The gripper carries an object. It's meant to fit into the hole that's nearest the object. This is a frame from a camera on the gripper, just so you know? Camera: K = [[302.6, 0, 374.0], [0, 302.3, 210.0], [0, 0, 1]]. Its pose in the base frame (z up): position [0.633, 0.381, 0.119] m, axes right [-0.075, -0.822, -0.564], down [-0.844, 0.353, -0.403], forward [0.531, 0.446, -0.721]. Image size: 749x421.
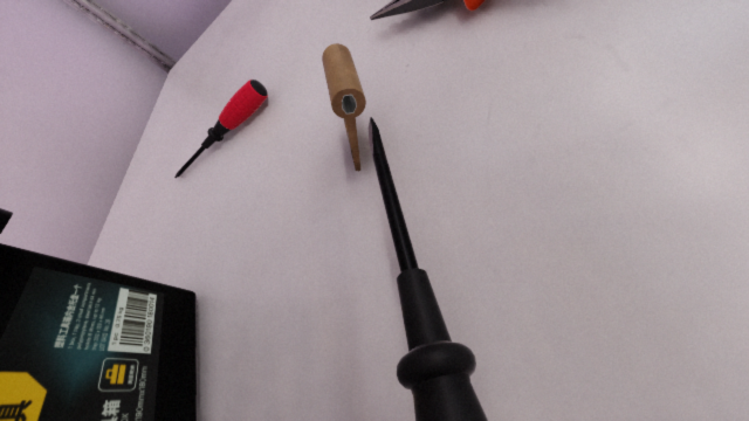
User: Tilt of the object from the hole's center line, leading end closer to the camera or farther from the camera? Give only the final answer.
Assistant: farther
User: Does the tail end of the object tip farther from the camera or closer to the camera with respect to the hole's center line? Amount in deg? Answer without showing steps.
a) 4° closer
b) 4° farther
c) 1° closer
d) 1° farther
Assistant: a
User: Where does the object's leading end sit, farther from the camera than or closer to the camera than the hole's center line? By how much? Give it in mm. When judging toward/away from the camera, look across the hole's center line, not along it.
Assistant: closer, 8 mm
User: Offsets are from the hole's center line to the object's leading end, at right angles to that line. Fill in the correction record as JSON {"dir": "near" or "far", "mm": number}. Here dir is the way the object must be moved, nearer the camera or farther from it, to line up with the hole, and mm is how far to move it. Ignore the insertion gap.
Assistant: {"dir": "far", "mm": 8}
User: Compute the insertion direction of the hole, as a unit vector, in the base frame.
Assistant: [0.99, 0.15, 0.00]
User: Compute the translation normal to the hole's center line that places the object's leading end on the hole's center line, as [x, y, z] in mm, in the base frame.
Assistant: [-1.4, 9.0, -4.7]
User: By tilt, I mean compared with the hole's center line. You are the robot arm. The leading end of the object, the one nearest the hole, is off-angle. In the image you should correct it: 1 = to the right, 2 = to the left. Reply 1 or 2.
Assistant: 2
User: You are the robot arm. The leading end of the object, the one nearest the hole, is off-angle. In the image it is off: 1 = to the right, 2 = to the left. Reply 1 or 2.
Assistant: 1
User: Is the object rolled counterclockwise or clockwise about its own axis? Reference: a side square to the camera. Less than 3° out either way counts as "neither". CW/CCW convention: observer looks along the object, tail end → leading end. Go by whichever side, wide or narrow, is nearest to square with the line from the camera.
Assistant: clockwise
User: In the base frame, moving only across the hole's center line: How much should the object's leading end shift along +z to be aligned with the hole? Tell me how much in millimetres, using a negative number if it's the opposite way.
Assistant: -5
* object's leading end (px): (370, 122)
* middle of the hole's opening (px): (349, 104)
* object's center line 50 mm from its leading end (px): (396, 222)
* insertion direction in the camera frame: [-0.20, -0.78, 0.59]
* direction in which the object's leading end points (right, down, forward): [-0.16, -0.74, 0.65]
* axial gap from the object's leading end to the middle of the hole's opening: 27 mm
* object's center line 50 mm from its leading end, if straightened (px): (403, 228)
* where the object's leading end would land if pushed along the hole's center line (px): (358, 84)
